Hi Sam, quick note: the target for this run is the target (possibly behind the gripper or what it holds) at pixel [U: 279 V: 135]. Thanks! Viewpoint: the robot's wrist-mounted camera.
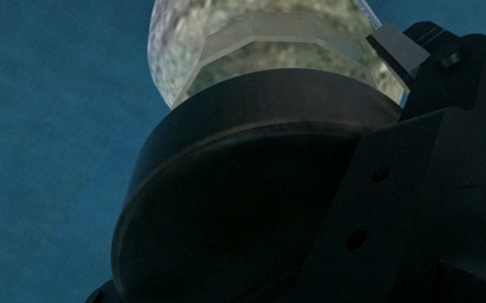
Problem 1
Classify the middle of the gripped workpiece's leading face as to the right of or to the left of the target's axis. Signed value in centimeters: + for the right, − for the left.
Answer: 0.0
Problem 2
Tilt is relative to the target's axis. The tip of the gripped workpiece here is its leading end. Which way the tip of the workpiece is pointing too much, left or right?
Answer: It points too much to the left.
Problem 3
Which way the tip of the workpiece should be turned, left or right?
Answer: It should be turned to the right.
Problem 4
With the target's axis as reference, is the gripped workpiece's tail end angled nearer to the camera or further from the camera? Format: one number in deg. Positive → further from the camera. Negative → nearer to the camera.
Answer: -1
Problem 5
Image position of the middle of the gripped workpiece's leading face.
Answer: (281, 199)
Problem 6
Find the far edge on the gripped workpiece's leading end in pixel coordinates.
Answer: (283, 292)
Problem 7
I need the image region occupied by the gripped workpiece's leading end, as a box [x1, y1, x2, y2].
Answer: [131, 65, 427, 292]
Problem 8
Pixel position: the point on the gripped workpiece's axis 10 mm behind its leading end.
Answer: (287, 232)
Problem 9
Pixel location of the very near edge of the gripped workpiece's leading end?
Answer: (279, 65)
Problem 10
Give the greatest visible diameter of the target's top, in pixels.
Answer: 216
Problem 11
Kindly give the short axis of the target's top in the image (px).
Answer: 177
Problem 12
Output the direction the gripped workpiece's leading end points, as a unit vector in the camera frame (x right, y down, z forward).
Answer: [-0.06, -0.51, 0.85]
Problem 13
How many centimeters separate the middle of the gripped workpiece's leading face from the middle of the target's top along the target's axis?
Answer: 2.4 cm
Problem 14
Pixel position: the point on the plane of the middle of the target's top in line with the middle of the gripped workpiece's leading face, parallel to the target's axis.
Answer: (280, 136)
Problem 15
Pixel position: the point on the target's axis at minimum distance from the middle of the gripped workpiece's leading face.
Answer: (280, 198)
